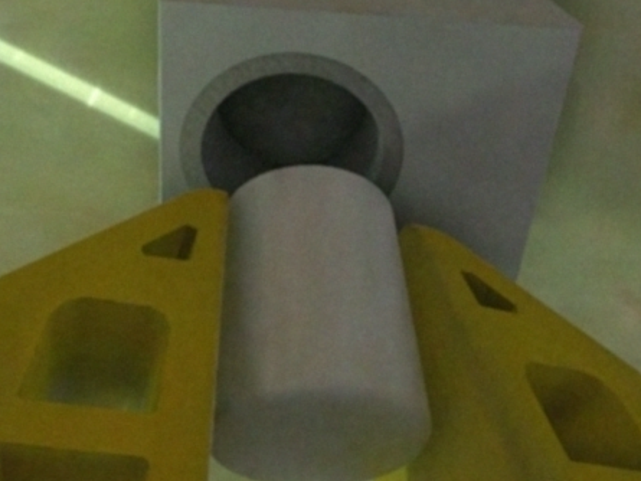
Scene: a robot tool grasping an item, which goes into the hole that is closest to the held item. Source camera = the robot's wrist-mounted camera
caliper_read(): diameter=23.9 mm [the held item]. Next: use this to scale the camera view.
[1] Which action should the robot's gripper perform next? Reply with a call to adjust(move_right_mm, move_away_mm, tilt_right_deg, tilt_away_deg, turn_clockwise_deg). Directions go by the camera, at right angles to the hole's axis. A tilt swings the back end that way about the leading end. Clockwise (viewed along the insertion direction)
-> adjust(-2.2, -9.4, -1, -13, 0)

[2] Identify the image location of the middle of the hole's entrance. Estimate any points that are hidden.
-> (291, 154)

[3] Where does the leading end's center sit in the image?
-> (307, 224)

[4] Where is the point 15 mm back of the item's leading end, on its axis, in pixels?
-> (311, 334)

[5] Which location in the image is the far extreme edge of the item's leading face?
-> (307, 274)

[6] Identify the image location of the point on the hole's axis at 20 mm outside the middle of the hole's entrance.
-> (289, 264)

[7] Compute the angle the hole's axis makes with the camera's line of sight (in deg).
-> 34.7°

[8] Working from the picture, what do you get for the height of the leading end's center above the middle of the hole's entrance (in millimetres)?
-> 3.1 mm

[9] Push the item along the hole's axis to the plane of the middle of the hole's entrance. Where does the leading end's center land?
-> (307, 209)

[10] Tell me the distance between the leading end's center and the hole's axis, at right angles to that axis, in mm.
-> 9.7 mm
